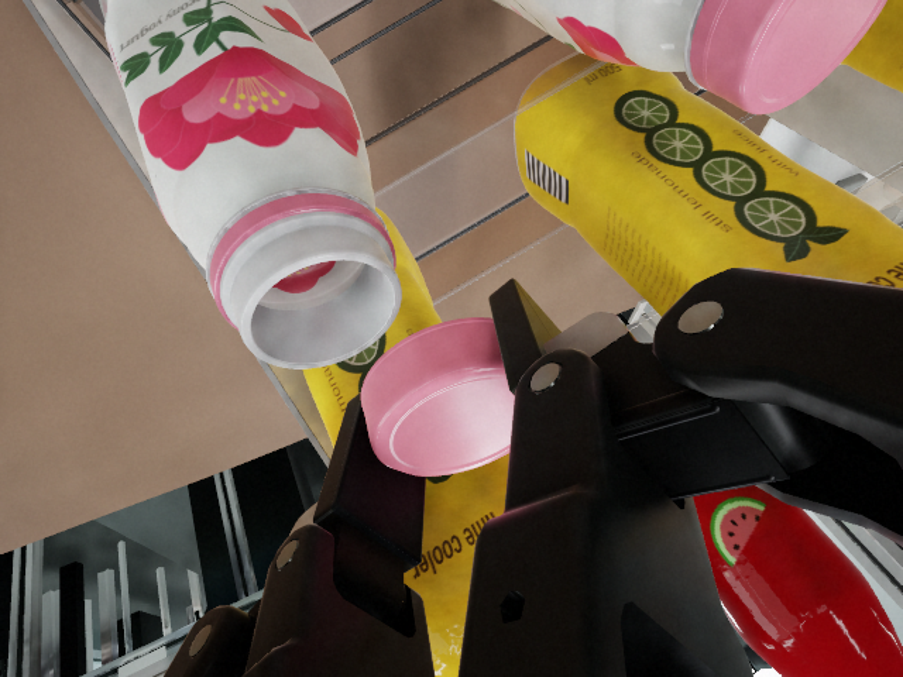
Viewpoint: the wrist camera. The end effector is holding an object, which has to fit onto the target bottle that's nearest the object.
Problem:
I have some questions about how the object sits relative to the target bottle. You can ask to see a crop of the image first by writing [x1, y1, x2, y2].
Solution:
[150, 150, 640, 640]
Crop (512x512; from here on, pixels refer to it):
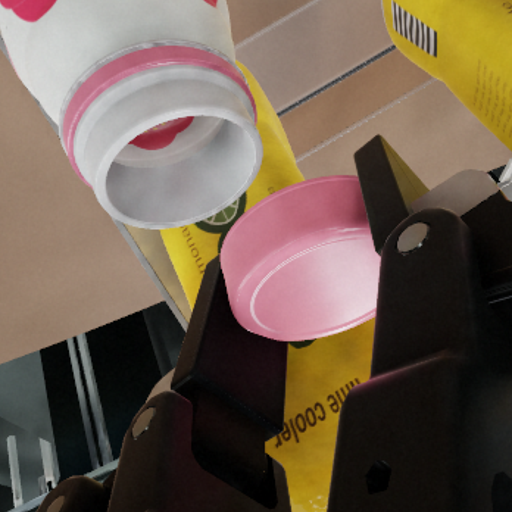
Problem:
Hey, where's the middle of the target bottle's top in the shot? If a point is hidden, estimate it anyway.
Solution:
[185, 175]
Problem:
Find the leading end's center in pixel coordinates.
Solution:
[315, 243]
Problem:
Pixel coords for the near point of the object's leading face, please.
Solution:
[294, 182]
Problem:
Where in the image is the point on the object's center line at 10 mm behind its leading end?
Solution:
[329, 282]
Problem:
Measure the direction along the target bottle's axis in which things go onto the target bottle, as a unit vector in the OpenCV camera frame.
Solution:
[-0.44, -0.72, 0.53]
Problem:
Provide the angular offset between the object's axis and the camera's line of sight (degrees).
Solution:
55
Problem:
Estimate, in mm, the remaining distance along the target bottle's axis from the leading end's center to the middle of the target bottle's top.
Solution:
20 mm
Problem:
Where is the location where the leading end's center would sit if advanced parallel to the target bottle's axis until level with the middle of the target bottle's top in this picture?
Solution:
[278, 178]
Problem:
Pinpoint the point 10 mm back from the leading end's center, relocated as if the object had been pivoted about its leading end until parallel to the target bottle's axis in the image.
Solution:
[337, 281]
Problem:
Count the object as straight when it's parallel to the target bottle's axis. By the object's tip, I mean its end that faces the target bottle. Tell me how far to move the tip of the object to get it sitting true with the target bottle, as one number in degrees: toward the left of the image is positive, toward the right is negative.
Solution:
9°
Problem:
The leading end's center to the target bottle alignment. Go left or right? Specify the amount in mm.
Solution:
18 mm left
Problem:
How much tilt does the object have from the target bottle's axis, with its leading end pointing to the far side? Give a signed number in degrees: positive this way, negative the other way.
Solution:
7
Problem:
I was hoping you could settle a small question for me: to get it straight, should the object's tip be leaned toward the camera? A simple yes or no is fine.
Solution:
Yes
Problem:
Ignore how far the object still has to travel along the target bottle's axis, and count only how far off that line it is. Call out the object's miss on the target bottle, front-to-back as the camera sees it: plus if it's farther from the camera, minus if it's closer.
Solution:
+15 mm
